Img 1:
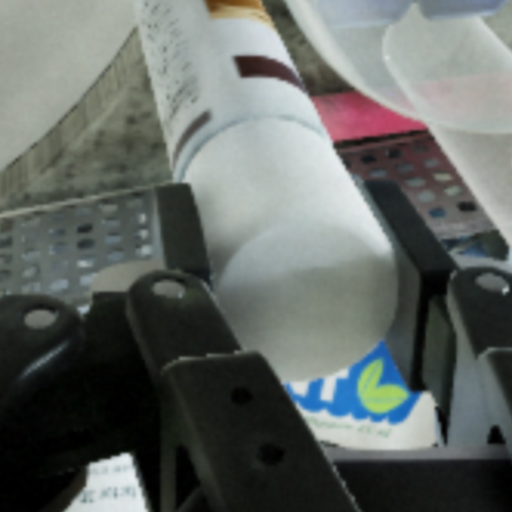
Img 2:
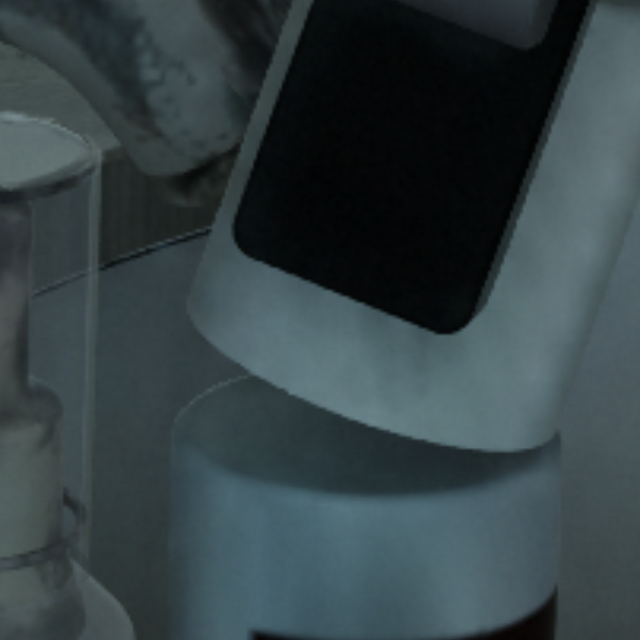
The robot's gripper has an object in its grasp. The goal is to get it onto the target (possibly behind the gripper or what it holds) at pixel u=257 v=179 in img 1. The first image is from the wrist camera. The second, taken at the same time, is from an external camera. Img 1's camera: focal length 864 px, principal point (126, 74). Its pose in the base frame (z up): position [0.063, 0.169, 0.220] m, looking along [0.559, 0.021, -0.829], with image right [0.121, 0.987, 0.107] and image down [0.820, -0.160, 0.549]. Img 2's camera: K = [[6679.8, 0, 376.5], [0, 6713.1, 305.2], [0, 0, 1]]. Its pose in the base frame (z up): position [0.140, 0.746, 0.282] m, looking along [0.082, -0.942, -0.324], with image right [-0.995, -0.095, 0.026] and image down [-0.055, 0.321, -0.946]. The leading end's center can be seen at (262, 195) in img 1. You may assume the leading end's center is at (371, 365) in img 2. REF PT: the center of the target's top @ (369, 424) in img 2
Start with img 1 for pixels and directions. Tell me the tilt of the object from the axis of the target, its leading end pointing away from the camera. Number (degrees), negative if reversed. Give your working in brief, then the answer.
If it were straight, the object would be seen about 44° from end-on
It's seen about 27° from end-on
Its rear end leans 44 - 27 = 17° closer to the camera, so its leading end points farther from the camera
Answer: 17
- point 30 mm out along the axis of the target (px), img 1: (294, 285)
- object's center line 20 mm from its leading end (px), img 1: (279, 242)
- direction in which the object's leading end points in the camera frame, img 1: [-0.01, -0.30, 0.96]
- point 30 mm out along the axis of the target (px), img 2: (377, 95)
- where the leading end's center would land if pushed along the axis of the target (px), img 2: (370, 424)
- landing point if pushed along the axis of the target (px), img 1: (256, 179)
